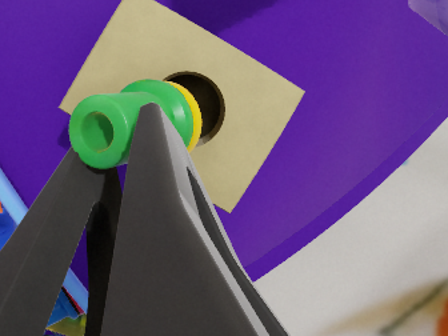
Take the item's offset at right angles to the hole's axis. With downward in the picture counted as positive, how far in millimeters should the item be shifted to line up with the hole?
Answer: -2.6 mm
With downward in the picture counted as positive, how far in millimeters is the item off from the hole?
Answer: +2.6 mm
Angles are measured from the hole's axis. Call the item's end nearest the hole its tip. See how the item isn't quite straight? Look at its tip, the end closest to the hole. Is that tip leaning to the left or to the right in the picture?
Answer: Right
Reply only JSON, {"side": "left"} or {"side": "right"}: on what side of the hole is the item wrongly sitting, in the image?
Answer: {"side": "left"}
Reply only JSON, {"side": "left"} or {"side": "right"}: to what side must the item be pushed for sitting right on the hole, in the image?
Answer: {"side": "right"}
